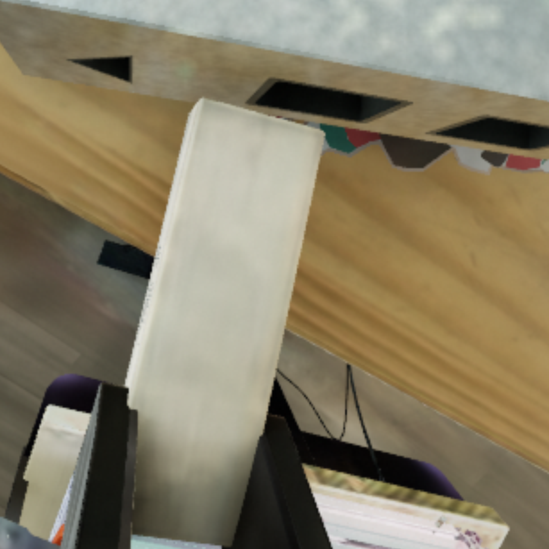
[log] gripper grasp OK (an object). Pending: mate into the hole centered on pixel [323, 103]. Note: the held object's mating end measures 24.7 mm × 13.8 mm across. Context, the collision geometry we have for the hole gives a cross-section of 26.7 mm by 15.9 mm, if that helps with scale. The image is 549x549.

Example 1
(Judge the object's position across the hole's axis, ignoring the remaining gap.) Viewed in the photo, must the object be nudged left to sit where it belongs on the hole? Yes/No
No

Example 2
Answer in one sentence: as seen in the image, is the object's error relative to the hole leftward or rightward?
Its error is leftward.

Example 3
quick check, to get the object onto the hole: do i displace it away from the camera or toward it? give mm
away from the camera, 10 mm

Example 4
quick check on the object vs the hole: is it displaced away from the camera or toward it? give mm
toward the camera, 10 mm

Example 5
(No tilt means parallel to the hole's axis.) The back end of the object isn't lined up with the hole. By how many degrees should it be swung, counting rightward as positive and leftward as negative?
+7°

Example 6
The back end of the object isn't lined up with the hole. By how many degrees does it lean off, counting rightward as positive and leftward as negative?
-7°
